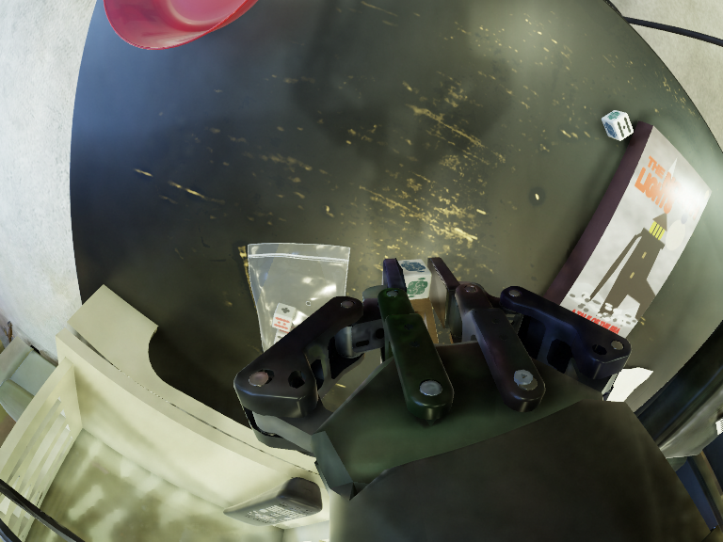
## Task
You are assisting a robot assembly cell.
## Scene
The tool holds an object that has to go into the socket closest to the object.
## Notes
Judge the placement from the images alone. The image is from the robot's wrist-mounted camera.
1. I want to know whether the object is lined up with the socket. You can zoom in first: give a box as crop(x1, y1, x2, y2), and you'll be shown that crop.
crop(360, 250, 480, 370)
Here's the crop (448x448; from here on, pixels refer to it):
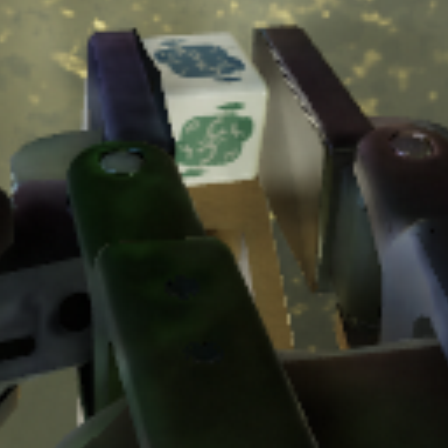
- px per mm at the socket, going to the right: 6.2

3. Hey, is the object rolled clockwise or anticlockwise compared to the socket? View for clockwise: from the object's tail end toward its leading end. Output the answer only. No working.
anticlockwise

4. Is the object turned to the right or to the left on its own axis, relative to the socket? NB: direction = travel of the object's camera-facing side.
right
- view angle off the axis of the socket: 50°
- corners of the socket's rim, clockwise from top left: (121, 224), (243, 229), (256, 312), (124, 307)
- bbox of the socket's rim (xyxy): [121, 224, 256, 312]

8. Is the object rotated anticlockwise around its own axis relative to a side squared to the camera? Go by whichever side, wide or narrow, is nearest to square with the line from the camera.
yes
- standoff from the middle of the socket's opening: 24.4 mm
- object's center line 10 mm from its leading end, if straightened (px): (196, 96)

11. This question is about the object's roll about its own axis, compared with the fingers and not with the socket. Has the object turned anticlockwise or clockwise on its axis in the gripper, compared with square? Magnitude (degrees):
8° anticlockwise

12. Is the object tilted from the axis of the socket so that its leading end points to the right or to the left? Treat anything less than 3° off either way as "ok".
ok
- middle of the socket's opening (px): (186, 267)

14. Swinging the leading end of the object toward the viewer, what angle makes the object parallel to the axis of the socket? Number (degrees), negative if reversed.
0
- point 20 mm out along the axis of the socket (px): (201, 164)
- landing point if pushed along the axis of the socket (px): (171, 282)

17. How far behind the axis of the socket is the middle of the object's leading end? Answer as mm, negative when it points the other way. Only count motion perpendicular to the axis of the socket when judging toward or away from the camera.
-4.3
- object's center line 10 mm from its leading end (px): (196, 96)
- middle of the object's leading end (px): (188, 155)
